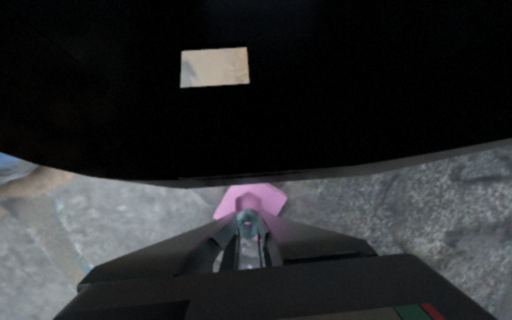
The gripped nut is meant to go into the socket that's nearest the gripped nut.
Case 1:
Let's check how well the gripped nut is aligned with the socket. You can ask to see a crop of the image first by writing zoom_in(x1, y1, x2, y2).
zoom_in(190, 180, 290, 280)
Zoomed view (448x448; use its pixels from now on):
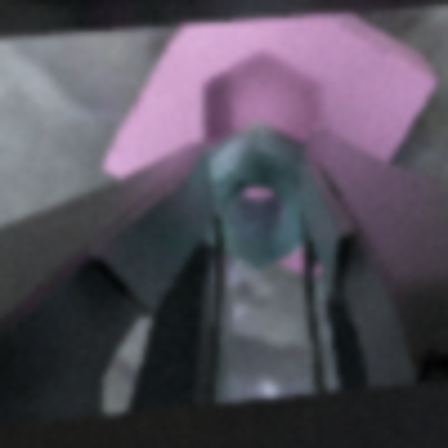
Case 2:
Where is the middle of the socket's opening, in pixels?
(260, 116)
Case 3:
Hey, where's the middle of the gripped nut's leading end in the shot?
(258, 174)
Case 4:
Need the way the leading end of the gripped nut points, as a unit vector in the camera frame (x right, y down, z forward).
[-0.03, -0.16, 0.99]
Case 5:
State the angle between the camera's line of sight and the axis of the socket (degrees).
22
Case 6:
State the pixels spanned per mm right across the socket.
5.9
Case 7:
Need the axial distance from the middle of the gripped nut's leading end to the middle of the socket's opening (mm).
14.6
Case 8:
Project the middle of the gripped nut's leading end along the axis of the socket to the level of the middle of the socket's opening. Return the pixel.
(259, 134)
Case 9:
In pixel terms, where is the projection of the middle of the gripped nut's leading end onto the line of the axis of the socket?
(259, 153)
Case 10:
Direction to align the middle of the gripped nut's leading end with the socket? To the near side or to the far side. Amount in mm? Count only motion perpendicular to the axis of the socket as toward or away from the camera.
3.2 mm to the near side
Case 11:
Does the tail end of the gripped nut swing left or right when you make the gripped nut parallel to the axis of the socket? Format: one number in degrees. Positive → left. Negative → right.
-1
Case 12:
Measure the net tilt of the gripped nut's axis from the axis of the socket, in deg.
3
